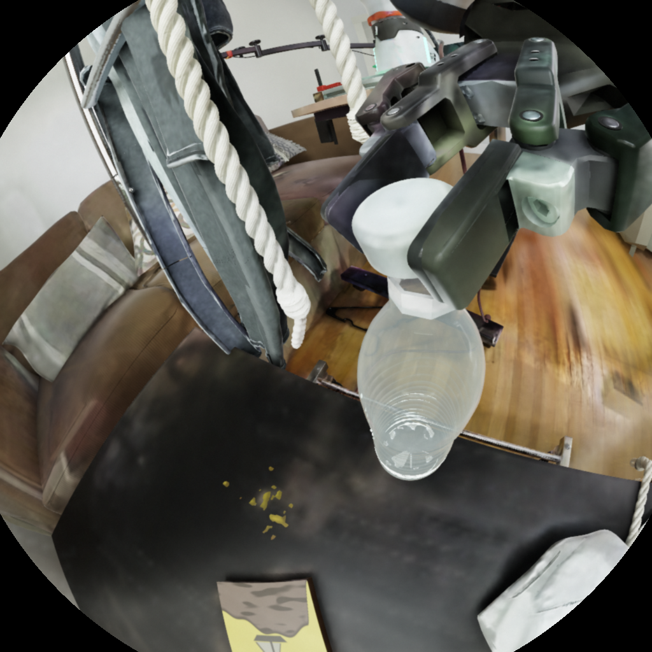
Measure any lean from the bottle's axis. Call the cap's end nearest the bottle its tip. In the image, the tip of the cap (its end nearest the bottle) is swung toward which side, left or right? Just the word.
right
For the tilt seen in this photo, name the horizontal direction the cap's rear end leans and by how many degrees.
Left, 11°
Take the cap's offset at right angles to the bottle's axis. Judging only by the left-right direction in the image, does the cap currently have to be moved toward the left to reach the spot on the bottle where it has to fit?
No
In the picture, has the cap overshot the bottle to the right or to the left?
It has overshot to the left.
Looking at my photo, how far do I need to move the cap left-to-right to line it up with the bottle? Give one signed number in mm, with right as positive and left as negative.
+2 mm
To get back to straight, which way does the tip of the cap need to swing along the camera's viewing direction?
Toward the camera
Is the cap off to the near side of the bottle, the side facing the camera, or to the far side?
near
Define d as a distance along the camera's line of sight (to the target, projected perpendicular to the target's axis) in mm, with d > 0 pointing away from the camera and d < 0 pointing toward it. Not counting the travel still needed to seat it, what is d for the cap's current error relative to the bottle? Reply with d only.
-2
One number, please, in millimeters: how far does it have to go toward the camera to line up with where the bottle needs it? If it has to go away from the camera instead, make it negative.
-2 mm
